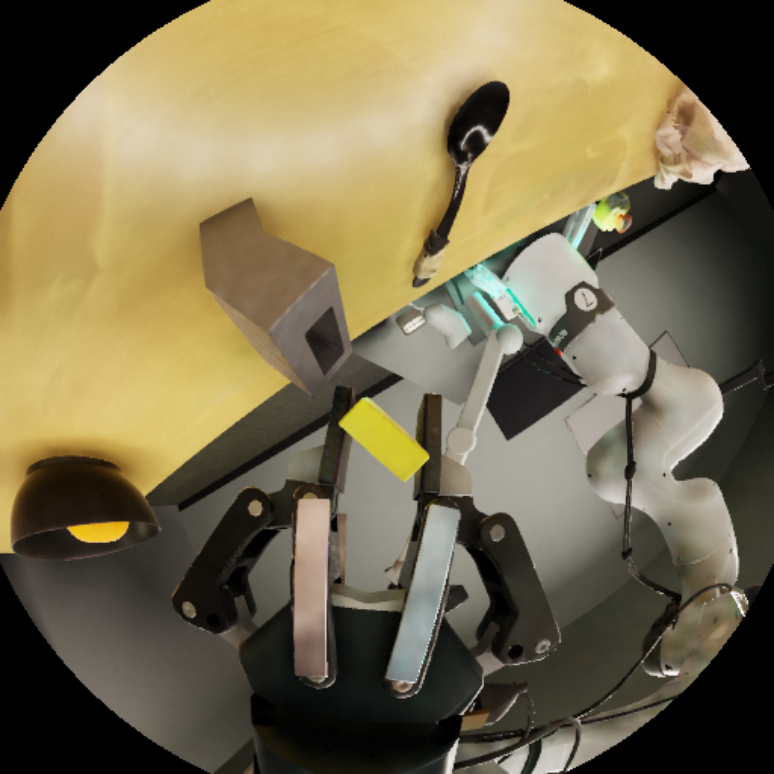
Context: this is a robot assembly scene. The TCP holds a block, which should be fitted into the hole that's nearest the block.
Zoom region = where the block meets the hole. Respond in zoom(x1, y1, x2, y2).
zoom(260, 270, 480, 490)
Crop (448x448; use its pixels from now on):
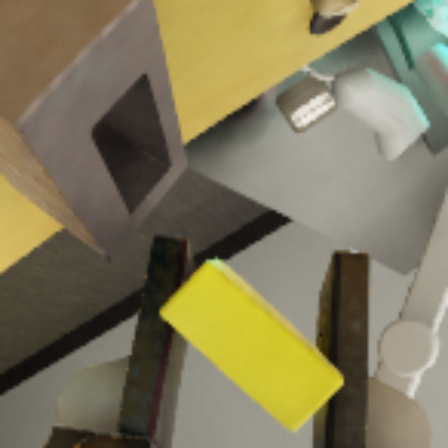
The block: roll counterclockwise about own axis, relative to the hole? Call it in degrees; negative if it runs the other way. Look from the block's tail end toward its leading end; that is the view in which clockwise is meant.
14
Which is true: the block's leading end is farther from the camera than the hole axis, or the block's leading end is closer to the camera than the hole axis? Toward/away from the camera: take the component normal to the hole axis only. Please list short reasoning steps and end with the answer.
Leading end at [192, 280], hole at [137, 151]
Gap along the axis ≈ 21.1 mm
Pushed straight in, it lands at [103, 216]
Its miss has a component of 8.9 px farther from the camera
Scale that way ≈ 2.24 px/mm
Offset = 8.9 / 2.24 = 4.0 mm
=> Farther
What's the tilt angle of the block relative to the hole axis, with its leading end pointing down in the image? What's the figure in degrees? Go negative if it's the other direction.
-9
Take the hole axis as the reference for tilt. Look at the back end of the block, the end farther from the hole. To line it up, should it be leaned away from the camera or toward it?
Toward it
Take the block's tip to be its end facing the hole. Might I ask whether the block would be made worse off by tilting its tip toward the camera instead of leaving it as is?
Yes
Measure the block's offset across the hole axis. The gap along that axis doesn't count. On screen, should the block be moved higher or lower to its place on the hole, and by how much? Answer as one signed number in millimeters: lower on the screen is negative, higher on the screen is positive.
+13.4 mm
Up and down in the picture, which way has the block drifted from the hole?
Down
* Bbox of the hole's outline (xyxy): [89, 68, 172, 216]
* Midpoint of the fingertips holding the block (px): [260, 267]
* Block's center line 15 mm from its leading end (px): [254, 338]
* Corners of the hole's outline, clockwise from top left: [147, 68], [172, 165], [131, 216], [89, 131]
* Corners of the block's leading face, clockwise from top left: [205, 252], [221, 258], [182, 300], [153, 309]
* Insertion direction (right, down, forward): [-0.82, -0.54, 0.19]
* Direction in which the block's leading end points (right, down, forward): [-0.73, -0.68, 0.05]
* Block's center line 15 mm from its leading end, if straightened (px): [261, 328]
